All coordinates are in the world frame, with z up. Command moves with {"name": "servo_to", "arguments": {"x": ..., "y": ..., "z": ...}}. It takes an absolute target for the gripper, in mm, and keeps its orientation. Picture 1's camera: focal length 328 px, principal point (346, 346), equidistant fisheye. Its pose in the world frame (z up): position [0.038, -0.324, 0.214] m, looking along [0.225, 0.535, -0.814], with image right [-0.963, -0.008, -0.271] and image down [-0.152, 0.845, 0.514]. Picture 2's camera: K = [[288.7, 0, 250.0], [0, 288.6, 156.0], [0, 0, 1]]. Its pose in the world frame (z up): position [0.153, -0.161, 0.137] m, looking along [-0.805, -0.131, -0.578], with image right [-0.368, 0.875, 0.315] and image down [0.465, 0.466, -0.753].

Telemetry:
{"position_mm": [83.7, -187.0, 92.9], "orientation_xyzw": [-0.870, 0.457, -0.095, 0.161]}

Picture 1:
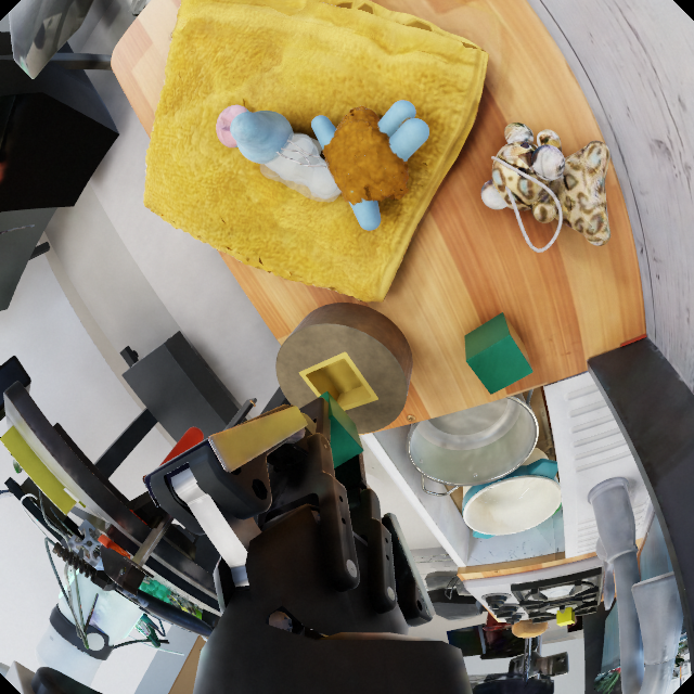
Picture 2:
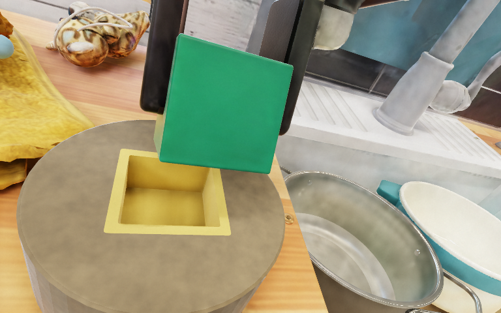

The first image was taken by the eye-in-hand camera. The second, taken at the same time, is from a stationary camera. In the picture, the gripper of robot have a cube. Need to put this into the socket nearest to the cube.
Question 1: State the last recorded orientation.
[-0.870, 0.457, -0.095, 0.161]

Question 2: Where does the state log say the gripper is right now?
[83.7, -187.0, 92.9]

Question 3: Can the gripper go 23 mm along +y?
{"name": "servo_to", "arguments": {"x": 83.7, "y": -164.0, "z": 92.9}}
